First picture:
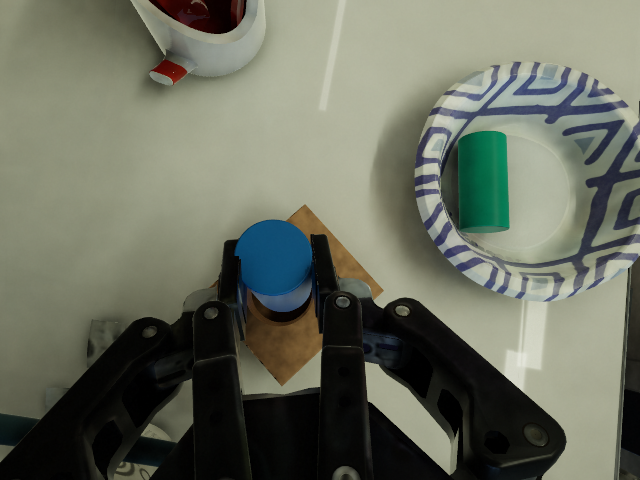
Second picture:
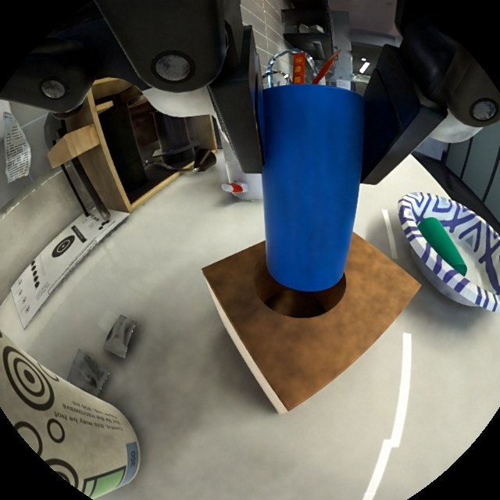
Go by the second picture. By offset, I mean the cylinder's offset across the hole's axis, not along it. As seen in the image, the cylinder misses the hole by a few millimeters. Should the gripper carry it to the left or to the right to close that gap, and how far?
To the left, 1.4 mm
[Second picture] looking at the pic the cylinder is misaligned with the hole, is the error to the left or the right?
to the right
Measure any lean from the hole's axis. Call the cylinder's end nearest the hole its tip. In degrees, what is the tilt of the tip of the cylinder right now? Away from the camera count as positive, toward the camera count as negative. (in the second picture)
-9°
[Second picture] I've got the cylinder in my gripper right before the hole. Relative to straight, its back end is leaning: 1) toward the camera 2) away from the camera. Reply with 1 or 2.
2
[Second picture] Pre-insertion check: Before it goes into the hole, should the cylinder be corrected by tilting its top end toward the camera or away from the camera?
Its top end should be tilted 9° toward the camera.
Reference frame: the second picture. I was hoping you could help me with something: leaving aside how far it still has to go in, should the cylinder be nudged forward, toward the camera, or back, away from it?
forward
